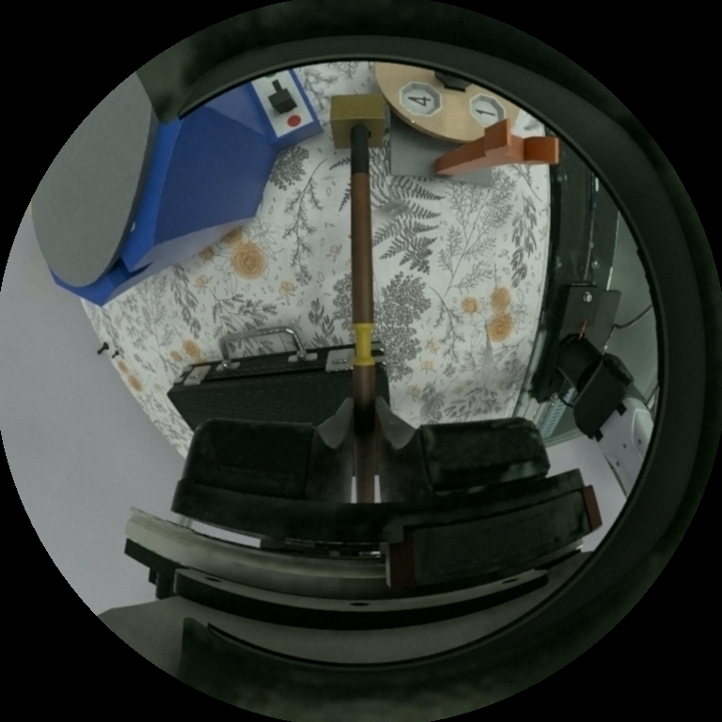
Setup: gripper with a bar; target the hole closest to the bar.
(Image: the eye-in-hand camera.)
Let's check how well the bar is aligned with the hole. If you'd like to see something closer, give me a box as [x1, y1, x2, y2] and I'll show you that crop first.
[310, 70, 410, 170]
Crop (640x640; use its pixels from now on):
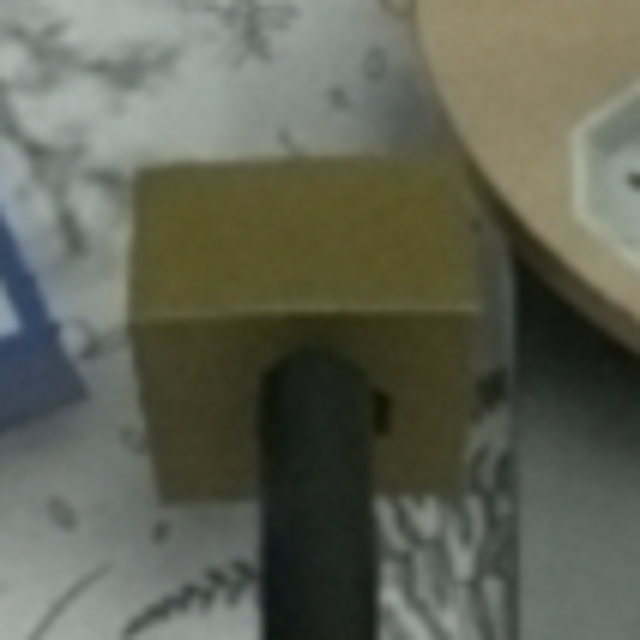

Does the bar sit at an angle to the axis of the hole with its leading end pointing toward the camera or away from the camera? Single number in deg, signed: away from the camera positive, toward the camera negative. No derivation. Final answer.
0

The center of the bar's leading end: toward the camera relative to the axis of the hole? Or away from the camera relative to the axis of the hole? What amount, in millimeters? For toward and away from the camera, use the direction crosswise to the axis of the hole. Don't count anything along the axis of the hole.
Toward, 10.4 mm

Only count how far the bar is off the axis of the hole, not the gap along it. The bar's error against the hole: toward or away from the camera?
Toward
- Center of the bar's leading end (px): (314, 370)
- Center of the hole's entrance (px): (322, 415)
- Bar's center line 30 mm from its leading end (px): (318, 548)
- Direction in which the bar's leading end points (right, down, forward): [-0.02, -1.00, -0.10]
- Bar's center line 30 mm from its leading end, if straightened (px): (320, 549)
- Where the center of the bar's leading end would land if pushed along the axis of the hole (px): (314, 357)
